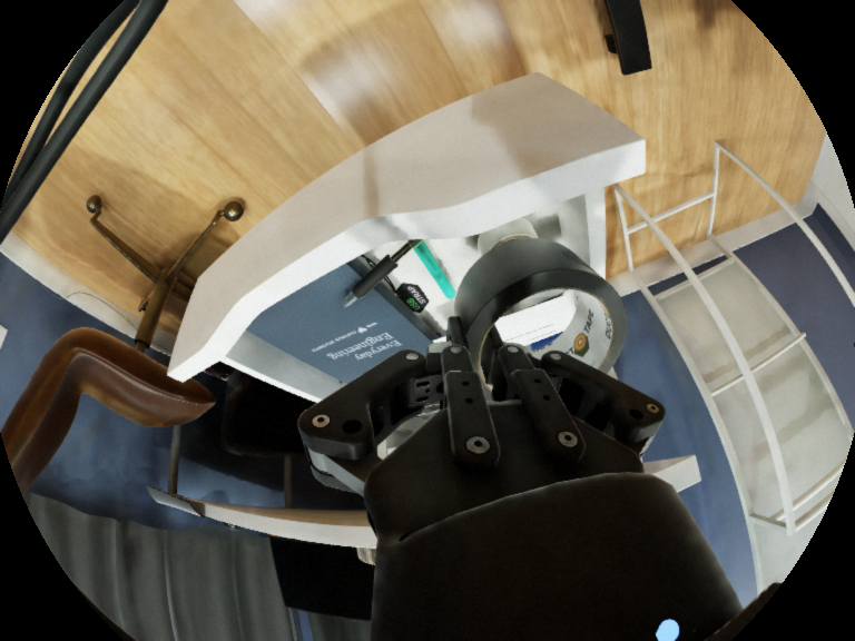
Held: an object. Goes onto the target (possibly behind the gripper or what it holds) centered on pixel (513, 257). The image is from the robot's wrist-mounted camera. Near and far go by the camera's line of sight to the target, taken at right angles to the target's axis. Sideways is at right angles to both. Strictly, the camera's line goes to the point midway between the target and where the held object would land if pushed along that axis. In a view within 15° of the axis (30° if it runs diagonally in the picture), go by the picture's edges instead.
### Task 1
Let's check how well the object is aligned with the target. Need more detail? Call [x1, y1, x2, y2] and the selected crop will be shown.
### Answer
[390, 190, 630, 430]
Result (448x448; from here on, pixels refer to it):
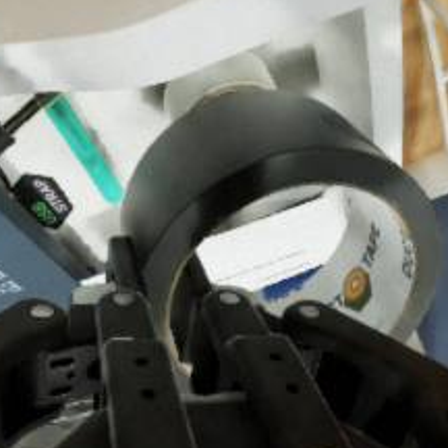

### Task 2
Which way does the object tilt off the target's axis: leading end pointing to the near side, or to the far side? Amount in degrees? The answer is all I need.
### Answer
Far side, 24°

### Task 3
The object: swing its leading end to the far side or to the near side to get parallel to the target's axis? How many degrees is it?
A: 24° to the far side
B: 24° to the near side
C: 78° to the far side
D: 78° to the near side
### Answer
B

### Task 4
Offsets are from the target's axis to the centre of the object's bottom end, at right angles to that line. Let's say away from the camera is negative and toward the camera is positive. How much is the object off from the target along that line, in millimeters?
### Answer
+5.3 mm

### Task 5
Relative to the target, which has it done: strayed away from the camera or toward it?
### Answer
toward
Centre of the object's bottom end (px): [254, 218]
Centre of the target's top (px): [231, 126]
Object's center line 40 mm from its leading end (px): [289, 286]
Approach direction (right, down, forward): [-0.12, -0.83, 0.54]
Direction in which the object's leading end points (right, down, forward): [-0.01, -0.54, 0.84]
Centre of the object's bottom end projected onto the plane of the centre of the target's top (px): [217, 122]
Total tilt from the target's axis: 25°
